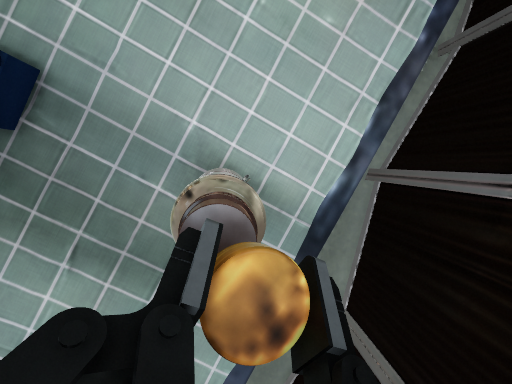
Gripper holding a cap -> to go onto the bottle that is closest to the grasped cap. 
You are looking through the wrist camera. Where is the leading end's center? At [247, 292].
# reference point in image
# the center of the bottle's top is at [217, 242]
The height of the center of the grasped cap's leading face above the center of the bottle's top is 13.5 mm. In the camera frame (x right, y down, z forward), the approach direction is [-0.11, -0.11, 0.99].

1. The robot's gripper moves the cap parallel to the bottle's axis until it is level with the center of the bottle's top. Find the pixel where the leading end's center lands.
[245, 277]

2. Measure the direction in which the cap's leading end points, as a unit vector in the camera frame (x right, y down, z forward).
[-0.27, 0.09, 0.96]

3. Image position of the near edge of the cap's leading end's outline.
[243, 242]

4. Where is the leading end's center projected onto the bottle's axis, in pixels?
[216, 253]

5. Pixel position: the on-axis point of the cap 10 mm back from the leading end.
[254, 300]

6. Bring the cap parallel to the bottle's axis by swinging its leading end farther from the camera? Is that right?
no

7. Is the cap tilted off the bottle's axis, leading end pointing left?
yes

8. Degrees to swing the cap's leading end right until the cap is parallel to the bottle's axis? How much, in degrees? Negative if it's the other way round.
10

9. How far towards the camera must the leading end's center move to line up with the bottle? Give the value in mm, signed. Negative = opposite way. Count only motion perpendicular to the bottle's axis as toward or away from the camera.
17.0

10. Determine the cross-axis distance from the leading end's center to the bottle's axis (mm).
20.3
